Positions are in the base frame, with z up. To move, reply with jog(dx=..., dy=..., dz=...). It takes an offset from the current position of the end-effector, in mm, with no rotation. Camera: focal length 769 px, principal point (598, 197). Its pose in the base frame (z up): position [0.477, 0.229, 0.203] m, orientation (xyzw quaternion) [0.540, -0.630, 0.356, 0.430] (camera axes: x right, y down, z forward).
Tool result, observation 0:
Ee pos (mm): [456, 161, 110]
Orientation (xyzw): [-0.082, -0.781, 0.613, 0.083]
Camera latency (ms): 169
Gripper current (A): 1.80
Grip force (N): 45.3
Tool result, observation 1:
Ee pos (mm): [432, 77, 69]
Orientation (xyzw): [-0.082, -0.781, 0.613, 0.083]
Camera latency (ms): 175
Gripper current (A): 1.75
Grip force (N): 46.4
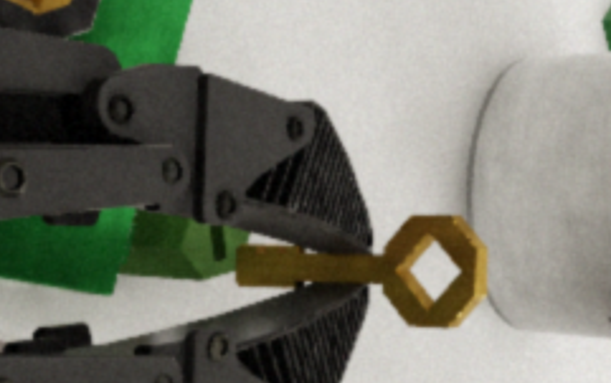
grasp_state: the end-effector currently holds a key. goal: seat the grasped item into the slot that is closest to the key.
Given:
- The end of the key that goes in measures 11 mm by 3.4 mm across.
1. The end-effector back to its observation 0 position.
jog(dx=24, dy=84, dz=41)
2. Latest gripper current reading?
1.75 A
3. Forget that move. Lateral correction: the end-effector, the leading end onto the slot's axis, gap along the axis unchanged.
jog(dx=7, dy=1, dz=0)
